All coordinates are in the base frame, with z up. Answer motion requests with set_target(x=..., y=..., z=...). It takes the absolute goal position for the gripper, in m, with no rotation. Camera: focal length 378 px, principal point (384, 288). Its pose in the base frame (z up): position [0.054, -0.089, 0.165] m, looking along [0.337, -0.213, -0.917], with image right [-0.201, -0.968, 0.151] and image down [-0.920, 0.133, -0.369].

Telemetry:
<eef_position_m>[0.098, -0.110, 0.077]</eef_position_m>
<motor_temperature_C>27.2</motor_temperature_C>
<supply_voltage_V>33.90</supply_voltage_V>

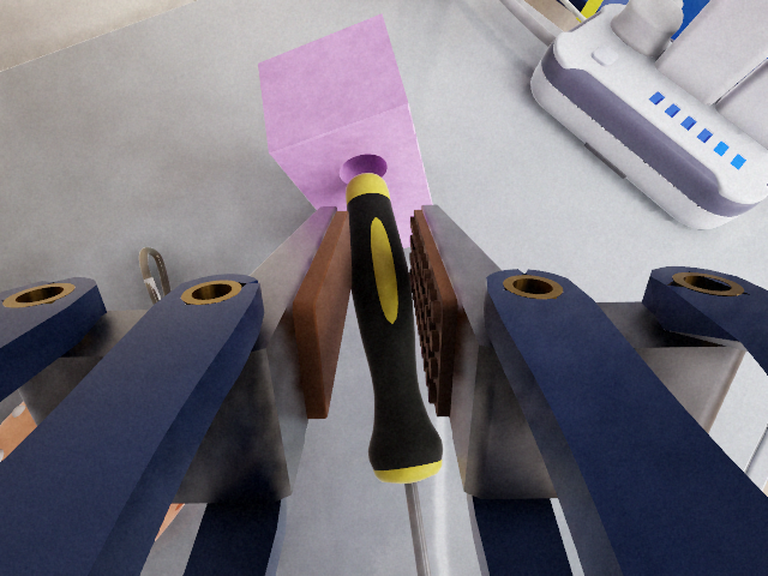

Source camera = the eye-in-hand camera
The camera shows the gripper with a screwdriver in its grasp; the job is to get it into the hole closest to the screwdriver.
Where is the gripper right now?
[0.098, -0.110, 0.077]
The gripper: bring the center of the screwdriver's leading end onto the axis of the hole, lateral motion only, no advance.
set_target(x=0.098, y=-0.110, z=0.077)
